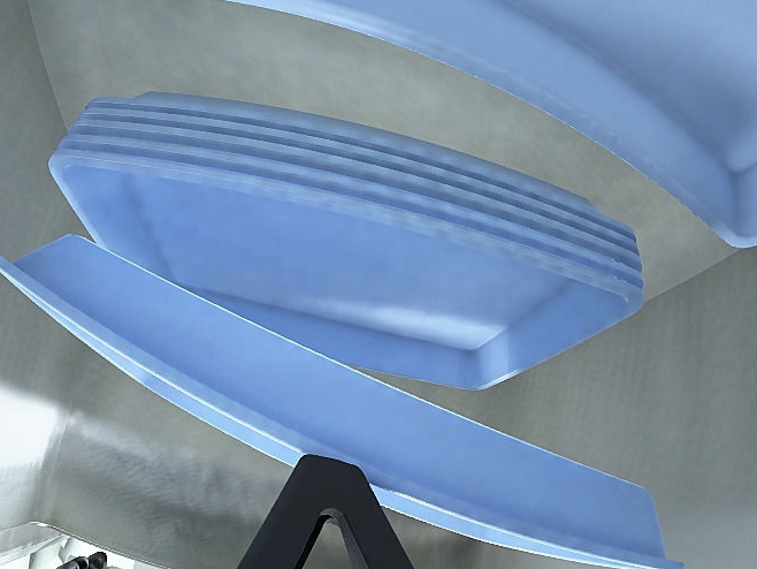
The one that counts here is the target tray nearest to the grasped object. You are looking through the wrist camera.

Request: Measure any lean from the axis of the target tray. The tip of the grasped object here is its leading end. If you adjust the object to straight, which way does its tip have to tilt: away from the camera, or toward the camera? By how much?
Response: Toward the camera, 1.6 degrees
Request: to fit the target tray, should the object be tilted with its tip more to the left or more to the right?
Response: left
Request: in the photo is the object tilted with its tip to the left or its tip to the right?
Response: right
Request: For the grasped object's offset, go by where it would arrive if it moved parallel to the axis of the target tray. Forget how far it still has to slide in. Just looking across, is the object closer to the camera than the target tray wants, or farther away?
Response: closer
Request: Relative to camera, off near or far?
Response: Near
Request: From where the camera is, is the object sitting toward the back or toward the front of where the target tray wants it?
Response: front
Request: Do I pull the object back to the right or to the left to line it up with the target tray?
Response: left
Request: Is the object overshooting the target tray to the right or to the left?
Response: right
